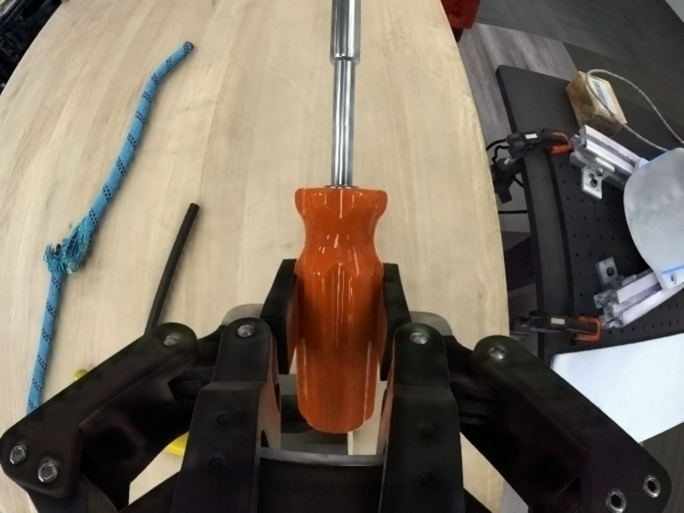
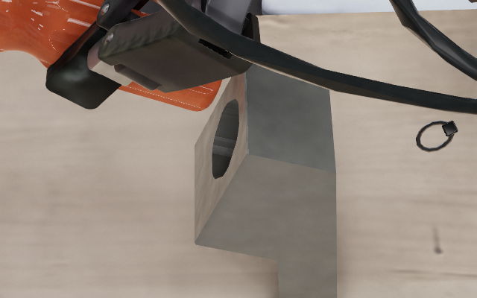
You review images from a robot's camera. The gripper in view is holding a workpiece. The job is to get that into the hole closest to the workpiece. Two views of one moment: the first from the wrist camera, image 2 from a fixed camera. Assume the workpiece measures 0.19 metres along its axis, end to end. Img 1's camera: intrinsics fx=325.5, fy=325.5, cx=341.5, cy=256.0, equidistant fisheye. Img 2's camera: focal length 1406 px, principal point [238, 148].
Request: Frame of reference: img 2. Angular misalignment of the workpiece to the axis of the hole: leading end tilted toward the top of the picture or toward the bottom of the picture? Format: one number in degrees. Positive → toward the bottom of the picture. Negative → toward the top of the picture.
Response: 4
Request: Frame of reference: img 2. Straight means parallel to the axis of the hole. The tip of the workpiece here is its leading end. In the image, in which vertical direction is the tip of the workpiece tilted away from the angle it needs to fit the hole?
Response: Down
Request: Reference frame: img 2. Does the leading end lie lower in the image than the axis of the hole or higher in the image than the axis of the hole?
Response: higher
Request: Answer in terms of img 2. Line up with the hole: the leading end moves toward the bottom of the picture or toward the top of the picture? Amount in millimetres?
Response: down, 22 mm
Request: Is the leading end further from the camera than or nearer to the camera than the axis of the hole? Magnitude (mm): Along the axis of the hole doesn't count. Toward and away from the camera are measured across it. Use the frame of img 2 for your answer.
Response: further, 6 mm
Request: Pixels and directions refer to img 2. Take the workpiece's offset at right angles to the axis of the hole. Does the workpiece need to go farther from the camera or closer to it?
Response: Closer to the camera, by 6 mm.
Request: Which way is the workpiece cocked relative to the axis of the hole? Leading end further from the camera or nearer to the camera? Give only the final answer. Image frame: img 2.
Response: nearer
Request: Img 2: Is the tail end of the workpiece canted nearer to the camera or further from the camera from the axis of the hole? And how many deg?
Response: further, 2°
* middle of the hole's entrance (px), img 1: [292, 412]
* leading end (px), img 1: [336, 414]
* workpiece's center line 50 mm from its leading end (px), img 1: [338, 296]
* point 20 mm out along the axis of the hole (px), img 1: [286, 374]
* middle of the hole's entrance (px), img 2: [225, 139]
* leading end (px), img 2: [216, 76]
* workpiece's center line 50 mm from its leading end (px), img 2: [87, 37]
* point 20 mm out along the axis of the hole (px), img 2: [173, 127]
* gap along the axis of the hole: 7 mm
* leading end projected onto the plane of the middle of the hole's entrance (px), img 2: [233, 80]
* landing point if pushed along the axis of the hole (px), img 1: [337, 426]
